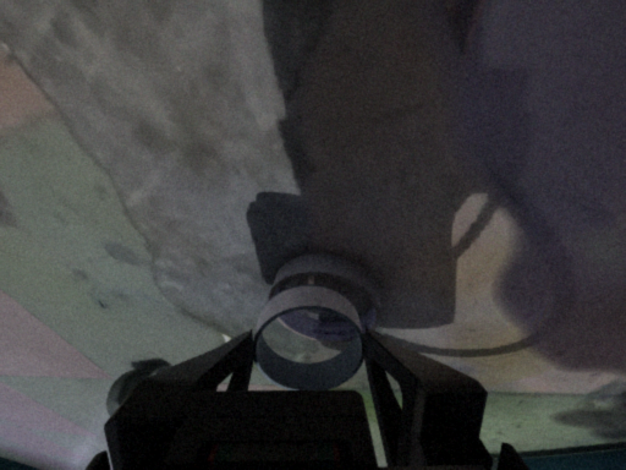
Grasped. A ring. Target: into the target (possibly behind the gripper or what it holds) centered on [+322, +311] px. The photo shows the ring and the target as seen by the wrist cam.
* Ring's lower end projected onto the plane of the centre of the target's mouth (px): (313, 304)

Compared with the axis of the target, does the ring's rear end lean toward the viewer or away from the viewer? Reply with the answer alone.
Toward

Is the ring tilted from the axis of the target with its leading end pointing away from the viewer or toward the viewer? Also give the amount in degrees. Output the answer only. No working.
18.0° away

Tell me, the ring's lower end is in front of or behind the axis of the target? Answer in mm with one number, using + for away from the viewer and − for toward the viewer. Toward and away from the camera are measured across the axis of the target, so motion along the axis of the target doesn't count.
-5.2

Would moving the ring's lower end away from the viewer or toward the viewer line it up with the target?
Away

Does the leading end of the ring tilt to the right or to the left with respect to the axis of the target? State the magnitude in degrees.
9.2° left

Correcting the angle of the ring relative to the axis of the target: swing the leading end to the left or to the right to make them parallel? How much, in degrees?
9.2° right
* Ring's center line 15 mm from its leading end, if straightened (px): (303, 350)
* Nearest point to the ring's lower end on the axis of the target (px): (318, 334)
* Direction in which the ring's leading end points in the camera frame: [-0.03, -0.39, 0.92]
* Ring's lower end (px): (308, 327)
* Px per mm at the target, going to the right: 1.5
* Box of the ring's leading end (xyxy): [257, 284, 359, 365]
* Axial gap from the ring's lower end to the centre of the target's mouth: 16.6 mm
